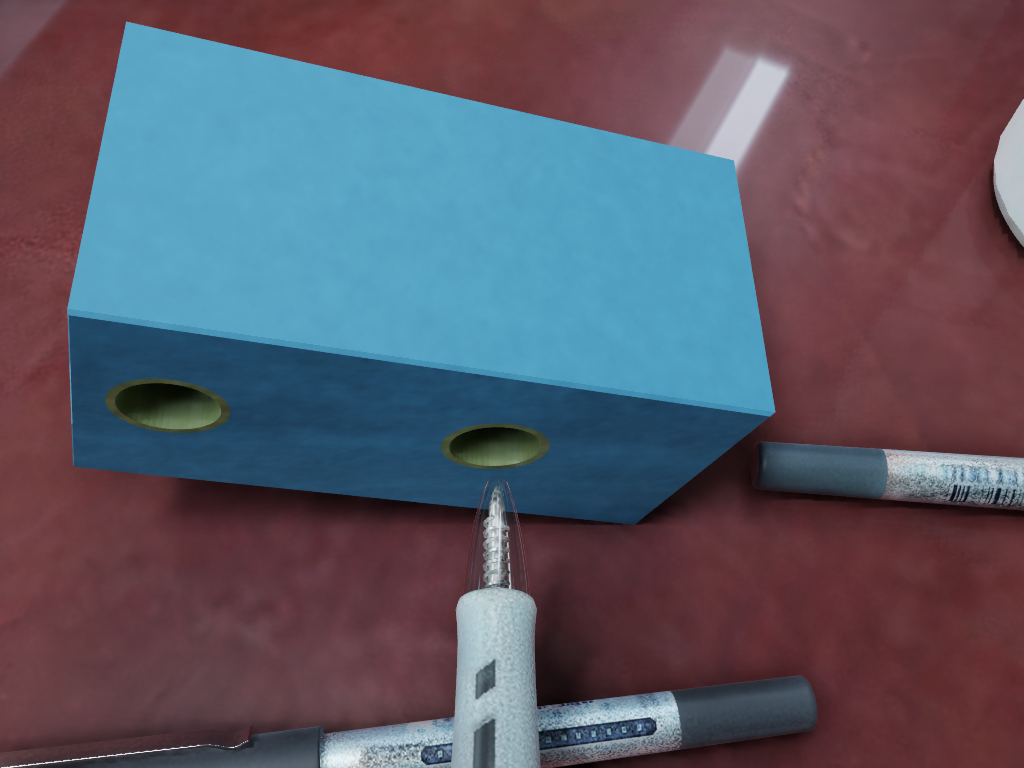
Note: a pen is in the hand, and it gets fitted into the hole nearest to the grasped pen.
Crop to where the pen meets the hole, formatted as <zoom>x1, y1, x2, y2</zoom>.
<zoom>210, 258, 720, 768</zoom>
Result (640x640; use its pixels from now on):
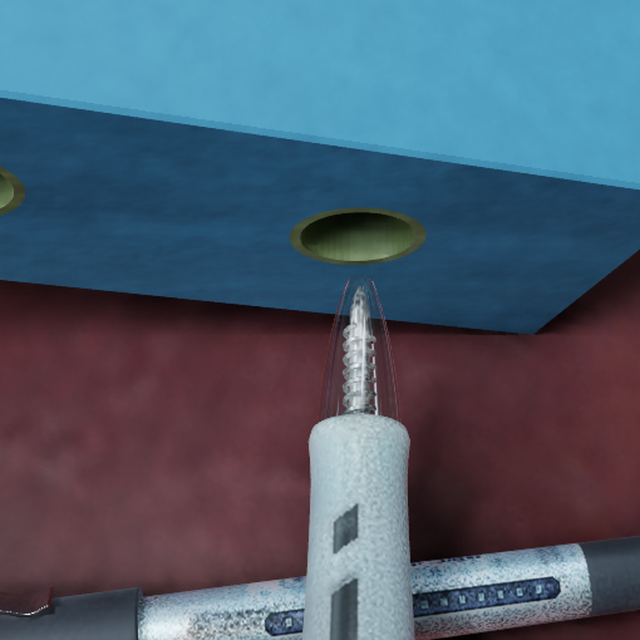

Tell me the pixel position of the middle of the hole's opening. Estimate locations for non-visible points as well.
[357, 237]

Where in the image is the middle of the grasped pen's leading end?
[359, 280]

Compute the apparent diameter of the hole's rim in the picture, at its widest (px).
116

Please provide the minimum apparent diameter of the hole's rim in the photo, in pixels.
48

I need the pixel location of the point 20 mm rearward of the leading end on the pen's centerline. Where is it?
[359, 453]

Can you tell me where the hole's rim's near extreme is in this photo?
[357, 212]

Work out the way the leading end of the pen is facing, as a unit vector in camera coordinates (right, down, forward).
[-0.01, -0.88, 0.48]

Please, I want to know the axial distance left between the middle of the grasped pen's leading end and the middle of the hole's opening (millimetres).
8

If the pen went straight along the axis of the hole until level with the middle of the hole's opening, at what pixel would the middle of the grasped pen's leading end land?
[358, 218]

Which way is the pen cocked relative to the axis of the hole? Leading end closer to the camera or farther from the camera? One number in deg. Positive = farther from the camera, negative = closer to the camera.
1

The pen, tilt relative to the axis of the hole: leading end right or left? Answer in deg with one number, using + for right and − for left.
1

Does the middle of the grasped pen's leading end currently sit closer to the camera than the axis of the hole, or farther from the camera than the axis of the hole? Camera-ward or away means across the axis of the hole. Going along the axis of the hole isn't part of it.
Closer

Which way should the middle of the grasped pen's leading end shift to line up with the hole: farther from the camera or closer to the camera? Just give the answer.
Farther
